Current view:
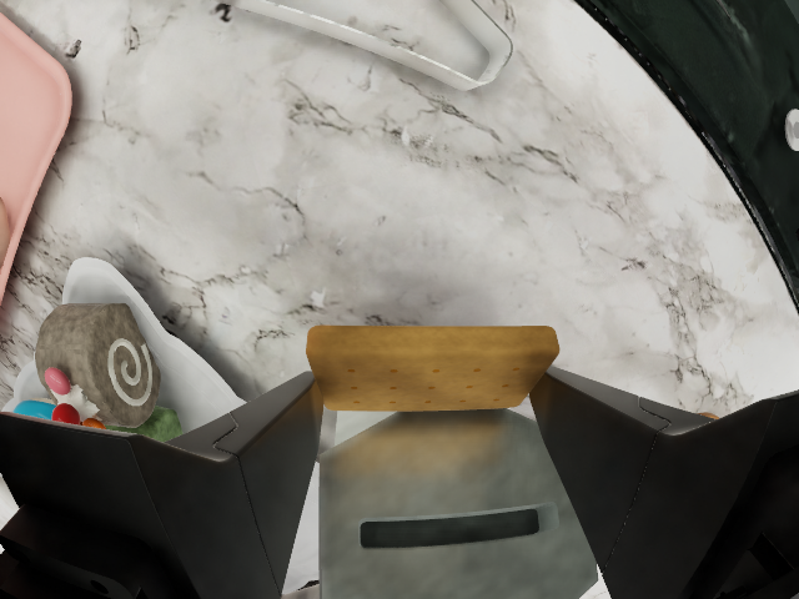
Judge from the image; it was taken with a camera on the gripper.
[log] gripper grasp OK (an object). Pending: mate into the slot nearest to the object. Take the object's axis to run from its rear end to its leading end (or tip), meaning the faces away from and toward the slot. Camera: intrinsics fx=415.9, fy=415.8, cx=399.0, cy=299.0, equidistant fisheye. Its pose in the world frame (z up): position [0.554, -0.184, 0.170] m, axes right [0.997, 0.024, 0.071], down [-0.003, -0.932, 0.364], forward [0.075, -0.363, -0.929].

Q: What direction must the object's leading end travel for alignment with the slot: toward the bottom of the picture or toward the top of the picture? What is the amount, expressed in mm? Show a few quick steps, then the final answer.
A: Leading end at [424, 400], slot at [463, 528]
Gap along the axis ≈ 8.0 mm
Pushed straight in, it lands at [421, 409]
Its miss has a component of 119.8 px toward the top of the picture
Scale that way ≈ 3.24 px/mm
Offset = 119.8 / 3.24 = 37.0 mm
Answer: 37.0 mm down

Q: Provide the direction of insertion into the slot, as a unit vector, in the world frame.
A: [0.00, -0.83, -0.56]

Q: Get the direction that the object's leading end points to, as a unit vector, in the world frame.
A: [0.00, -0.84, -0.55]

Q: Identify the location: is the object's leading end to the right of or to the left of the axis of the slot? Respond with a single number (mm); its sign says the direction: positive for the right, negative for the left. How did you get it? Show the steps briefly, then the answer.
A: Leading end at [424, 400], slot at [463, 528]
Gap along the axis ≈ 8.0 mm
Pushed straight in, it lands at [421, 409]
Its miss has a component of 38.1 px to the left
Scale that way ≈ 3.35 px/mm
Offset = 38.1 / 3.35 = 11.4 mm
Answer: -11.4

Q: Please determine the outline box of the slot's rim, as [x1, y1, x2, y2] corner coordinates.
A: [357, 500, 560, 548]

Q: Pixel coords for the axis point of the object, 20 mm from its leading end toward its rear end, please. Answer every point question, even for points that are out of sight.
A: [433, 371]

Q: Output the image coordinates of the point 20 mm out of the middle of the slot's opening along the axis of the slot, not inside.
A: [480, 522]

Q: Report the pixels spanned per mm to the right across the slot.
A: 3.4

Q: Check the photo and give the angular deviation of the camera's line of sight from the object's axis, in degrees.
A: 23

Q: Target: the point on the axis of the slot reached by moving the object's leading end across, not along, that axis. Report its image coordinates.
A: [469, 526]

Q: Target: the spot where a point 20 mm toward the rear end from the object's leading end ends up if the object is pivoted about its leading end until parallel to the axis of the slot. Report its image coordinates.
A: [433, 372]
